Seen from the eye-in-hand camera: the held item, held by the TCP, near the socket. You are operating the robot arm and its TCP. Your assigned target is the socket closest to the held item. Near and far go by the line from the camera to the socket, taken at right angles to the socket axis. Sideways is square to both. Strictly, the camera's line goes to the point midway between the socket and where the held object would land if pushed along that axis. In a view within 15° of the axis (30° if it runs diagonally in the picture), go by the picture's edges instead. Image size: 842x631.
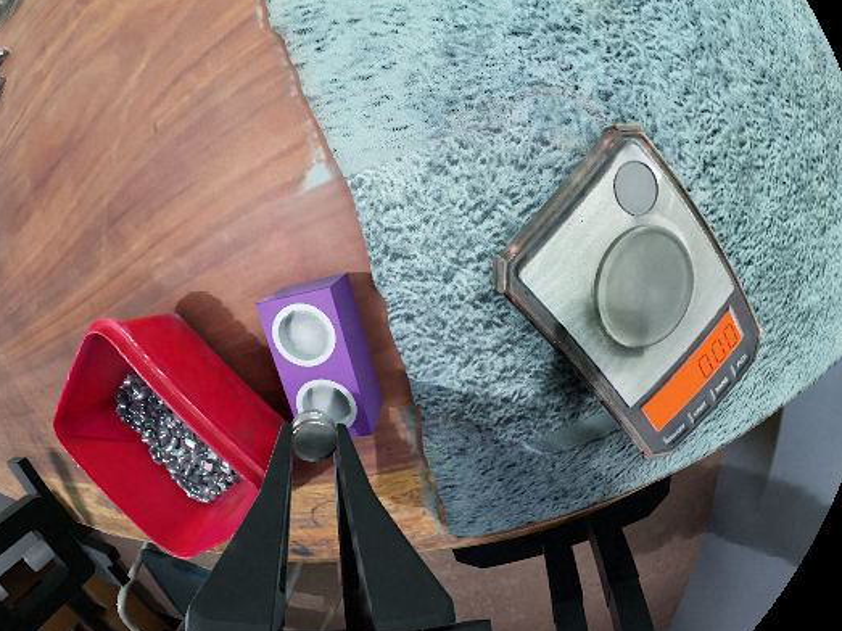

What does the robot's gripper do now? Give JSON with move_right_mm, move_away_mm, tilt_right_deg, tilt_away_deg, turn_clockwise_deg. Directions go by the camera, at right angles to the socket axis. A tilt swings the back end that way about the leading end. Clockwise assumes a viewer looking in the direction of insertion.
{"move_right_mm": 0.2, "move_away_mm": -0.6, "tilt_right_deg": -15, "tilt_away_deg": 14, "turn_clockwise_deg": 0}
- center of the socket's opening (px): (325, 407)
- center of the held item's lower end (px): (313, 428)
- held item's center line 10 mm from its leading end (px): (314, 441)
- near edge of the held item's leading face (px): (322, 410)
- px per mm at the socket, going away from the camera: 2.0
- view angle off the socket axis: 35°
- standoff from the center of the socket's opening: 15 mm
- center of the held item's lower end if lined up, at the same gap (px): (314, 427)
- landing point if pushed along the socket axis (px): (324, 408)
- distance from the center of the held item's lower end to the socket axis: 1 mm
